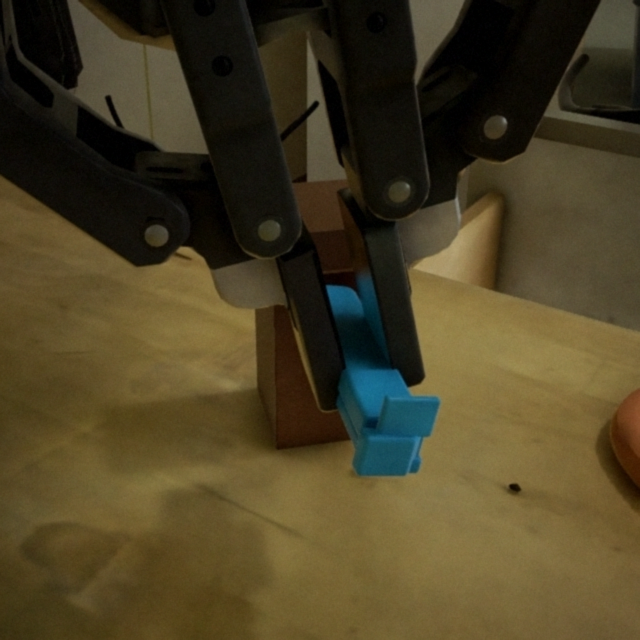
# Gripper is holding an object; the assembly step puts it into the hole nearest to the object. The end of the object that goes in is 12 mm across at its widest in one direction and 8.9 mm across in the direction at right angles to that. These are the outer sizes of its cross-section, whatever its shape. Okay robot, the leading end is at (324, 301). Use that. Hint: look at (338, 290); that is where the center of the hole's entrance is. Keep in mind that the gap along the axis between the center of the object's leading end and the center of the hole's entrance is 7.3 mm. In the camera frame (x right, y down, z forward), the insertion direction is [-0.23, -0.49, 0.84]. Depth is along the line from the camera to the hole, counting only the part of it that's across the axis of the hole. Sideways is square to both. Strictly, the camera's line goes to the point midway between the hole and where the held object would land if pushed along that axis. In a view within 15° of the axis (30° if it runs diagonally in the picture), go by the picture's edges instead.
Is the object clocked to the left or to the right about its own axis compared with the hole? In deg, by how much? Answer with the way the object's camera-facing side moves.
10° right

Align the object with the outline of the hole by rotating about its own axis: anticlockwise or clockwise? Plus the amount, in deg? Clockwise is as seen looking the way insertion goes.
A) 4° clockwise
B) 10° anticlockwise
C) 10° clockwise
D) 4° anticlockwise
B

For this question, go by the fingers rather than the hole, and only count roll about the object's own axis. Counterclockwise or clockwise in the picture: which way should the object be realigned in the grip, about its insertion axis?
counterclockwise

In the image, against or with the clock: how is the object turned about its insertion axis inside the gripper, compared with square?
with the clock

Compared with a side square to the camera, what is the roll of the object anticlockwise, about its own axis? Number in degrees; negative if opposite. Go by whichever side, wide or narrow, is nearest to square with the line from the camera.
-33

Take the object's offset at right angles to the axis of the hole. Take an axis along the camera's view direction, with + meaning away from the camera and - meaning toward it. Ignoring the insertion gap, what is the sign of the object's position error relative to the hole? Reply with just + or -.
-

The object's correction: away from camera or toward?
Away from the camera.

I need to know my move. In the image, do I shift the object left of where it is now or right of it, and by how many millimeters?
Right of it, 4 mm

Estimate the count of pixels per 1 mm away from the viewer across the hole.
3.6

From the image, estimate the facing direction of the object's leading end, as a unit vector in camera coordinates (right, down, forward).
[-0.22, -0.49, 0.85]

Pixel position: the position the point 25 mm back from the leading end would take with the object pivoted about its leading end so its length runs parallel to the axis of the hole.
(353, 358)

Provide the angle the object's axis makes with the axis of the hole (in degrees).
1
